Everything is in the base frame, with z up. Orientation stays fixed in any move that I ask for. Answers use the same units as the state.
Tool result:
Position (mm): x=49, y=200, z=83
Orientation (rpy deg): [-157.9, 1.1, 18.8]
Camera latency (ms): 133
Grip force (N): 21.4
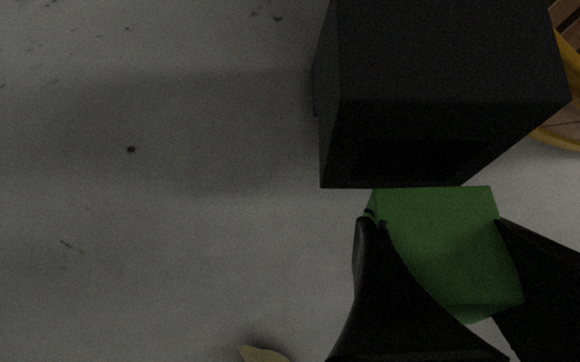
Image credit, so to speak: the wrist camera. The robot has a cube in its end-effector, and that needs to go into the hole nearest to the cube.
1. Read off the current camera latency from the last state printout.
133 ms

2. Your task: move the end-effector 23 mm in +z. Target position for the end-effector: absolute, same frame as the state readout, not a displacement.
x=49, y=200, z=106
